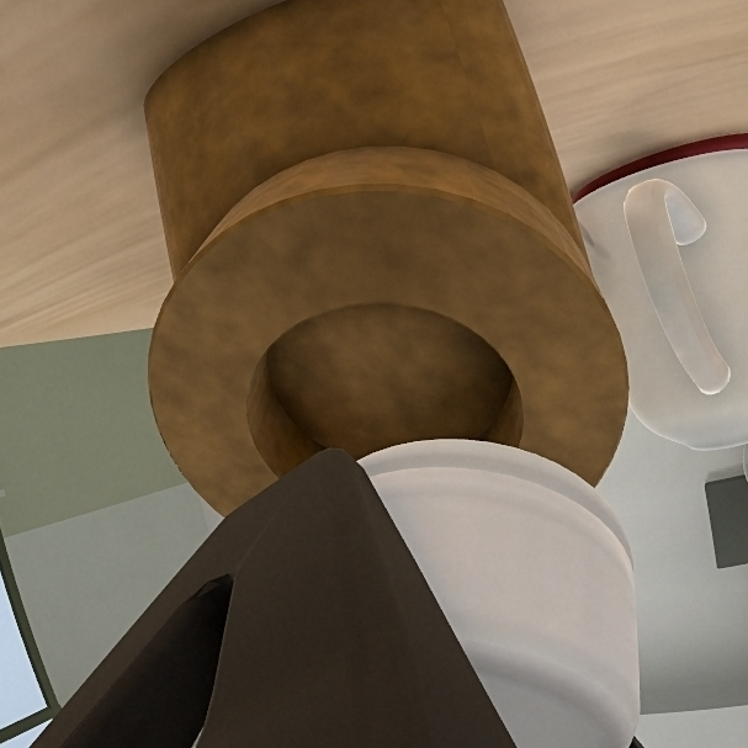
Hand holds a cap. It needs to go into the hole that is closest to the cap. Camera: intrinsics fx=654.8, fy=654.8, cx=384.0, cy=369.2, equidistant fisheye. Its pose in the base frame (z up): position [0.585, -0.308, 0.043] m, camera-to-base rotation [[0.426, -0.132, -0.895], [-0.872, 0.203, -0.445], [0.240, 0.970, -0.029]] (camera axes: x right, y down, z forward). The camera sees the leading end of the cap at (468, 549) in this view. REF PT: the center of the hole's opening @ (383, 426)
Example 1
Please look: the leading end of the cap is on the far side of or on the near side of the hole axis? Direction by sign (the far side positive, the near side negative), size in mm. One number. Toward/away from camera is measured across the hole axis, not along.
-0.4
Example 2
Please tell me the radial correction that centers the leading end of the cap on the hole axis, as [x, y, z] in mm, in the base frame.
[-4.9, 8.2, -2.3]
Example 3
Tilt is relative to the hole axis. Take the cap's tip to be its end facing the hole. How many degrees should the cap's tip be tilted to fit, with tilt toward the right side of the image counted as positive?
-9°
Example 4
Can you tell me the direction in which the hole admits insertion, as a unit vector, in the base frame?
[-0.64, -0.54, -0.55]
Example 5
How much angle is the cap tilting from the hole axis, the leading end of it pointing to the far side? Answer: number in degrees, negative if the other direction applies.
0
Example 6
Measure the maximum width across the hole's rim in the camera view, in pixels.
278
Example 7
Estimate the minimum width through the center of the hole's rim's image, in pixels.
218
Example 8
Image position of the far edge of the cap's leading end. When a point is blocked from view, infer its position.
(457, 632)
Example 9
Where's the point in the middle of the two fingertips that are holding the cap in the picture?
(413, 595)
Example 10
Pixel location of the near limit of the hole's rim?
(381, 302)
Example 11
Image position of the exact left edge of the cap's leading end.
(317, 526)
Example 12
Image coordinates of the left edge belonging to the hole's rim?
(247, 421)
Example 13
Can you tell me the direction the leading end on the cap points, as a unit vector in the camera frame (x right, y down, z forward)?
[0.21, -0.55, 0.81]
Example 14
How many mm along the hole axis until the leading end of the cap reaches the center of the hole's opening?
19.8 mm
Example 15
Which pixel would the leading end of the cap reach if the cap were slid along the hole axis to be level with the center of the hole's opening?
(463, 426)
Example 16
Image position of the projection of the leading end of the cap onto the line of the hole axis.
(370, 548)
